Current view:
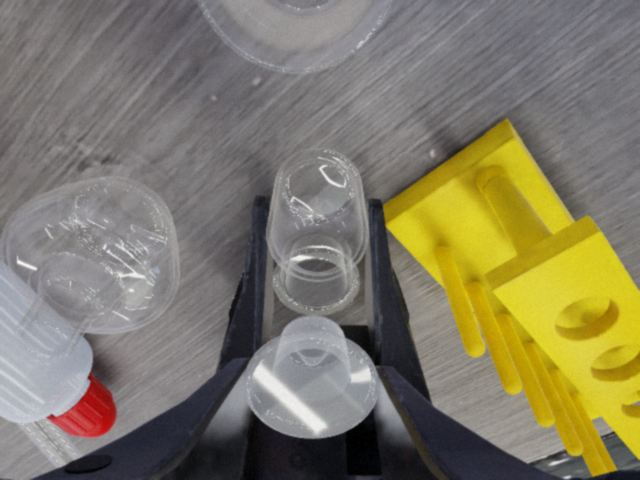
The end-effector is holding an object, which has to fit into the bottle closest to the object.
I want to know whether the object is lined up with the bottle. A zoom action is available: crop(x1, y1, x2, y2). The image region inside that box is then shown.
crop(180, 230, 410, 460)
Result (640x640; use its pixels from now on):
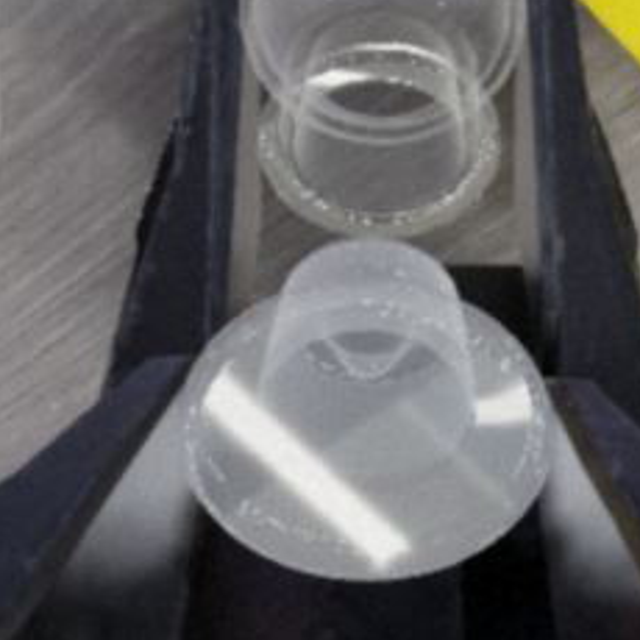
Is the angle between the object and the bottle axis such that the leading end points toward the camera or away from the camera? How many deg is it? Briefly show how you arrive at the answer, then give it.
Leading end at x=369, y=312
20 mm back along its center line: x=365, y=433
If it were straight, that would be at x=366, y=455
The difference has a component of 19.7 px toward the camera
At about 6.1 px/mm, that's 19.7 / 6.1 = 3.2 mm
Its back end leans asin(3.2 / 20) = 9° that way, so its leading end points away from the camera
Answer: Away, 9 deg
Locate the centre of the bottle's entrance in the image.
x=379, y=154
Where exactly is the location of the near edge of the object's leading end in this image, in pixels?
x=371, y=236
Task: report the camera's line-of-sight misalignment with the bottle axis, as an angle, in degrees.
40 deg
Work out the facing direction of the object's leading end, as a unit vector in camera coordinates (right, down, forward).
[0.01, -0.43, 0.90]
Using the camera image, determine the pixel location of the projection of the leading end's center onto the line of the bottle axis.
x=375, y=314
